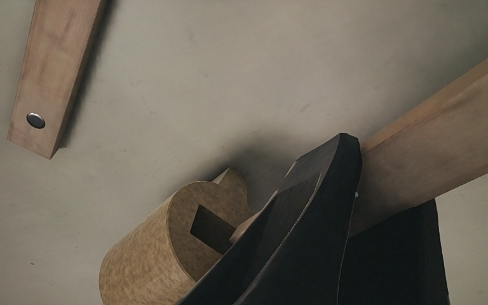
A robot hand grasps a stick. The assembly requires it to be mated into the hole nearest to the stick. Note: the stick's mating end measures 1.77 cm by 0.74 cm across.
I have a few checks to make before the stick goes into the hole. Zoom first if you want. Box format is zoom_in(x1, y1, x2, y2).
zoom_in(160, 135, 330, 305)
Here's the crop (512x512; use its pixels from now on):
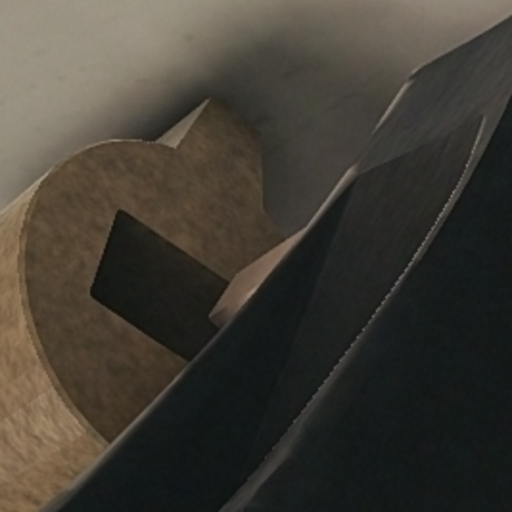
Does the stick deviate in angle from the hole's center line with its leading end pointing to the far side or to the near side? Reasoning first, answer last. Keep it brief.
If it were straight, the stick would be seen about 48° from end-on
It's seen about 36° from end-on
Its tail end leans 48 - 36 = 12° to the near side, so its leading end points to the far side
Final answer: far side
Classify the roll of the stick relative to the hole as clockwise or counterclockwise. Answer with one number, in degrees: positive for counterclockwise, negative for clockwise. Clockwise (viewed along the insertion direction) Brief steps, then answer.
Across its leading end, its midline runs from (221, 295) to (339, 399)
Matched to the hole, that would run from (214, 309) to (345, 384)
So it's rolled about 13° clockwise
Final answer: -13
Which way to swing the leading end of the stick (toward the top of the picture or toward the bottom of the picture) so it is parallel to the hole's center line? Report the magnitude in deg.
0°
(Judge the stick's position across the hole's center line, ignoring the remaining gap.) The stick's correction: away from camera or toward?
Toward the camera.
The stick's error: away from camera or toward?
Away from the camera.
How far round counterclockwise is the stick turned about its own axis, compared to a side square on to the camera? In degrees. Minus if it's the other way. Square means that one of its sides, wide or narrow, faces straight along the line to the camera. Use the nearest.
24
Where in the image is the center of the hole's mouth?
(187, 306)
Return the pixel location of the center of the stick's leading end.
(280, 347)
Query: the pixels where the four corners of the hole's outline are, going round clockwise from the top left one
(118, 206), (276, 313), (257, 406), (87, 297)
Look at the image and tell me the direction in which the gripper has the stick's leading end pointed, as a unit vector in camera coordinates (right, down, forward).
[-0.50, 0.45, 0.74]
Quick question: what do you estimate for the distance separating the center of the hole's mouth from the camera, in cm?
15.3 cm
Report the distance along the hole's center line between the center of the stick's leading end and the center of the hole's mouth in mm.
4.6 mm
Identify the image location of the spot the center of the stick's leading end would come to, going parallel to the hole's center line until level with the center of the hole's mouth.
(254, 363)
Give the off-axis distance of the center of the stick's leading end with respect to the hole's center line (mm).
10.2 mm
